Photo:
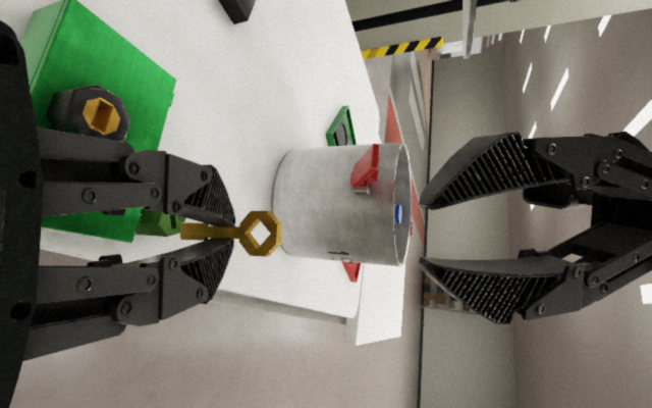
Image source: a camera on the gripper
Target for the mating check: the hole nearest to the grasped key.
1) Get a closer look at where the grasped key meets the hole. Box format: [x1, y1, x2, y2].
[130, 170, 240, 280]
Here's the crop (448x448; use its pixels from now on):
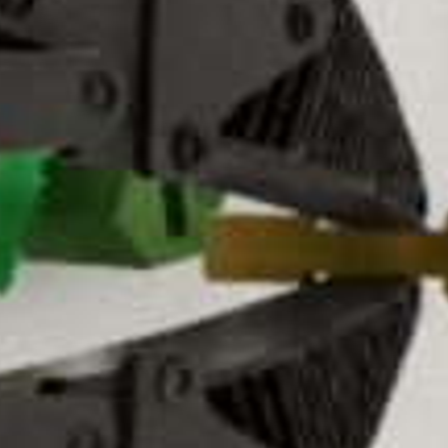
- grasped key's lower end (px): (205, 246)
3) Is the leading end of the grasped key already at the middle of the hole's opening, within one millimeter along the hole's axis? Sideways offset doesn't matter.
no
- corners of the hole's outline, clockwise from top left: (159, 171), (180, 167), (188, 235), (168, 240)
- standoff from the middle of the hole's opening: 11 mm
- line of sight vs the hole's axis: 42°
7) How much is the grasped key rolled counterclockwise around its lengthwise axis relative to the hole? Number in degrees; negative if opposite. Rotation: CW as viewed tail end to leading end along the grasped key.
-13
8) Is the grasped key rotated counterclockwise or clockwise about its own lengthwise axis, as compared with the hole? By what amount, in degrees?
clockwise, 13°
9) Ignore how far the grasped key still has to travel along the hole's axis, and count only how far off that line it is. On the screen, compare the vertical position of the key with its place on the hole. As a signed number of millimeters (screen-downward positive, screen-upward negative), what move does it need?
-7 mm
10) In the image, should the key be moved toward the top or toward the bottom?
Top
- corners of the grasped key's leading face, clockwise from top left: (200, 215), (213, 214), (210, 277), (197, 278)
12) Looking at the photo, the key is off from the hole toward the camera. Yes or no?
Yes
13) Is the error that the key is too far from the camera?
No
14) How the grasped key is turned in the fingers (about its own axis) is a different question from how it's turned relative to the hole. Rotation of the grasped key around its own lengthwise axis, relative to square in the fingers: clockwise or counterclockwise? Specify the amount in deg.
counterclockwise, 1°
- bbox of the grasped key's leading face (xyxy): [197, 214, 213, 278]
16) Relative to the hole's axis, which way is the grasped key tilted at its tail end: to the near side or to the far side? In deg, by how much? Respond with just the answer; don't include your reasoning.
near side, 1°
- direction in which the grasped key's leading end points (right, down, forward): [-0.92, 0.01, 0.38]
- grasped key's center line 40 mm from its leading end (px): (404, 252)
